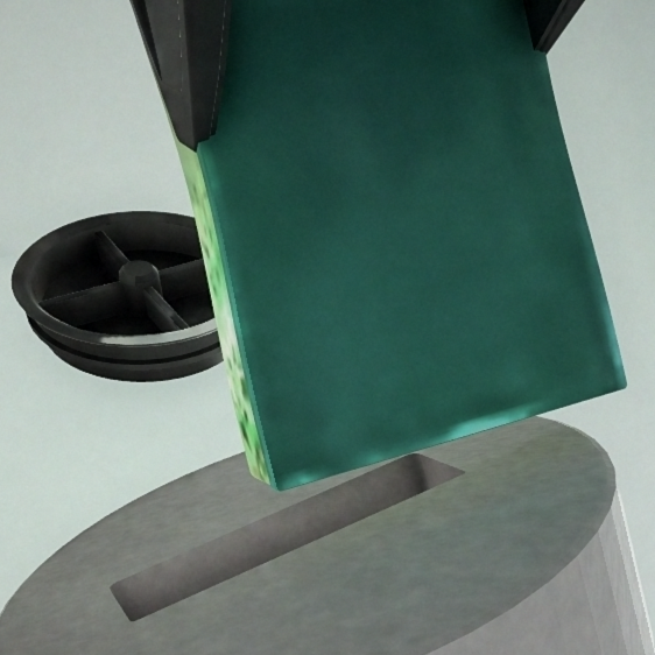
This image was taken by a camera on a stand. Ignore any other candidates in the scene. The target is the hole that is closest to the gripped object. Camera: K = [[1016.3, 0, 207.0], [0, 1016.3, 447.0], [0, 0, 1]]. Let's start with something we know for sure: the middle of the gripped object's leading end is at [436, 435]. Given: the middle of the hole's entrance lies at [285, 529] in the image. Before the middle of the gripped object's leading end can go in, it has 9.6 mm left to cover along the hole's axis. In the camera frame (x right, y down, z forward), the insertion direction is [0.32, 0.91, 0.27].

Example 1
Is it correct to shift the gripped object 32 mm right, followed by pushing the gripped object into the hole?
Not yet. That move goes the wrong way. Tilt the gripped object's back end 3° left and 9° to the near side, pivoting on its leading end. Twist it 4° counterclockwise, as seen from its back end. Shift the gripped object 32 mm left. Then guide it straight in.

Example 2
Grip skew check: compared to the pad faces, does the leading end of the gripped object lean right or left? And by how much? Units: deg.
0°
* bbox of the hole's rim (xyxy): [107, 451, 467, 622]
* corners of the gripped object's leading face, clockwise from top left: [250, 481], [571, 385], [630, 388], [277, 495]
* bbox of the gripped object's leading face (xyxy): [250, 385, 630, 495]
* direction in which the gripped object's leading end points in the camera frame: [0.26, 0.96, 0.13]
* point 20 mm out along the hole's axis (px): [253, 435]
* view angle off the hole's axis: 69°
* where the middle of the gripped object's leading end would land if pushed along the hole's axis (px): [449, 482]
